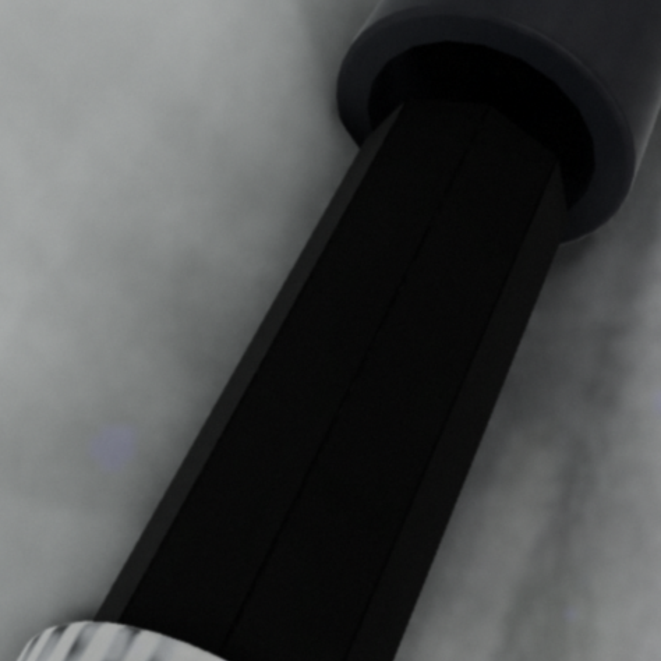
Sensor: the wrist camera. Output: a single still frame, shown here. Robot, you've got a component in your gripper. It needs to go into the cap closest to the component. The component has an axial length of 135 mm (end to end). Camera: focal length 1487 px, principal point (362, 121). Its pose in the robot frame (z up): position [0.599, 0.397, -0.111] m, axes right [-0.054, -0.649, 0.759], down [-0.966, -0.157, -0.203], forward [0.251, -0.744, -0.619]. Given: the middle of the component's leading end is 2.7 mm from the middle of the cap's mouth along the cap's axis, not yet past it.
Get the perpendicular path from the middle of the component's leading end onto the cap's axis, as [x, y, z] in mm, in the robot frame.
[0.9, 1.0, 0.9]

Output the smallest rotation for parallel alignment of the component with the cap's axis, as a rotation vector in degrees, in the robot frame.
[-1, -1, 0]

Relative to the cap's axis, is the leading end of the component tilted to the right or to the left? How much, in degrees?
1 degree left

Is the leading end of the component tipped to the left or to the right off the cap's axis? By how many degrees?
1 degree left

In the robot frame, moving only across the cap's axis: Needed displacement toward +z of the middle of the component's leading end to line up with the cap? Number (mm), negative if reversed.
1

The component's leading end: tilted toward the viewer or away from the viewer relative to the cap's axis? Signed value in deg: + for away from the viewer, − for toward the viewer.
0

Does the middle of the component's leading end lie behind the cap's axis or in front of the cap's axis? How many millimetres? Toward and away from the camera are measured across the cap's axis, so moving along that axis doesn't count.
2 mm behind

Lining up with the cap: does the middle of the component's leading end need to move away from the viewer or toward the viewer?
Toward
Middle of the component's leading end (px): (465, 179)
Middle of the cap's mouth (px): (480, 133)
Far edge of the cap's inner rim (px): (444, 204)
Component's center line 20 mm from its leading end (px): (348, 423)
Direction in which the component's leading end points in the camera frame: [0.37, -0.63, 0.68]
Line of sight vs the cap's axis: 46 degrees
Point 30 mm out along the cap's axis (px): (285, 514)
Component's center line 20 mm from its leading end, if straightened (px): (342, 422)
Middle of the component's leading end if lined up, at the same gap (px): (466, 161)
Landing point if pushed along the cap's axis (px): (479, 152)
